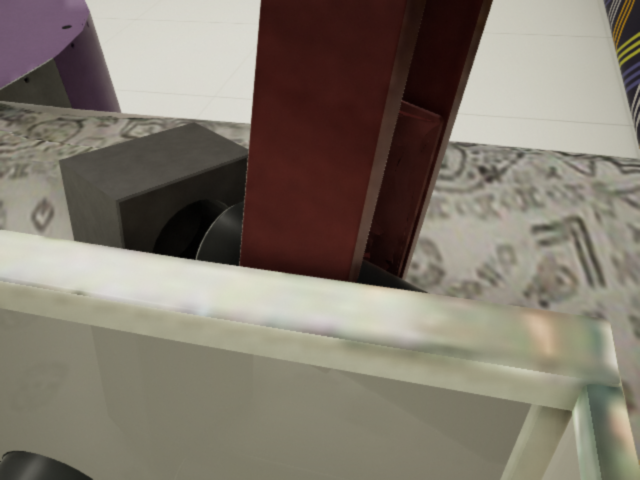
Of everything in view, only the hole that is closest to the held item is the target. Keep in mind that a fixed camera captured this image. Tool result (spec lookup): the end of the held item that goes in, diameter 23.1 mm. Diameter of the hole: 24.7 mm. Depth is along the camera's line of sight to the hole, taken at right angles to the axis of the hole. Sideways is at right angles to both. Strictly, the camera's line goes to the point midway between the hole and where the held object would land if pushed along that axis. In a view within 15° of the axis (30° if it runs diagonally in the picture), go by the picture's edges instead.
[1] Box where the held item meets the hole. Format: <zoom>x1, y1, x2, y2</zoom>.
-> <zoom>80, 80, 340, 340</zoom>
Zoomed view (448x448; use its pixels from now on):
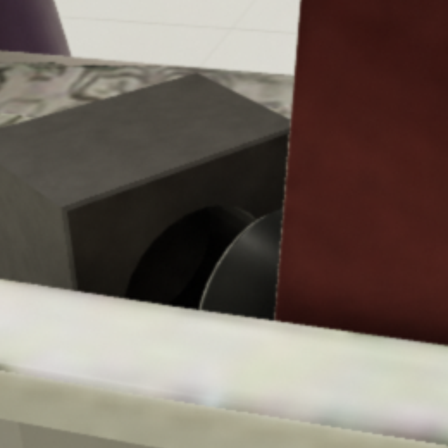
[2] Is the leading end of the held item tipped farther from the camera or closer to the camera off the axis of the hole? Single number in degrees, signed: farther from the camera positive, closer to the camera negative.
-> -15
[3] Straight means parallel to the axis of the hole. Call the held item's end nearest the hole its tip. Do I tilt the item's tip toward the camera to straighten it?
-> No.
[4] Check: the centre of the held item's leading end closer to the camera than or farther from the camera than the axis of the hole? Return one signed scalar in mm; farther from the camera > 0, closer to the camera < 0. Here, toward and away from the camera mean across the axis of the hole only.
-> -3.3
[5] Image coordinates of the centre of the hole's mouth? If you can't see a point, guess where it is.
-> (200, 288)
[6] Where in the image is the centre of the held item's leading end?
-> (248, 282)
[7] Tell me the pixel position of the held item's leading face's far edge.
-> (276, 305)
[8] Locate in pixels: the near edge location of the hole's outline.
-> (144, 251)
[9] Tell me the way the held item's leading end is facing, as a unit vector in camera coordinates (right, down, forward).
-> [-0.84, -0.44, 0.31]
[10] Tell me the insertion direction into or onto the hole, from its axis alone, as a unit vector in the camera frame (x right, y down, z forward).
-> [-0.73, -0.41, 0.55]
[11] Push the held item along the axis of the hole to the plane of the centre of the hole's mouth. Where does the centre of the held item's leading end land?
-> (204, 253)
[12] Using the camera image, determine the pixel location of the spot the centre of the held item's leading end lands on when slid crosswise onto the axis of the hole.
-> (243, 317)
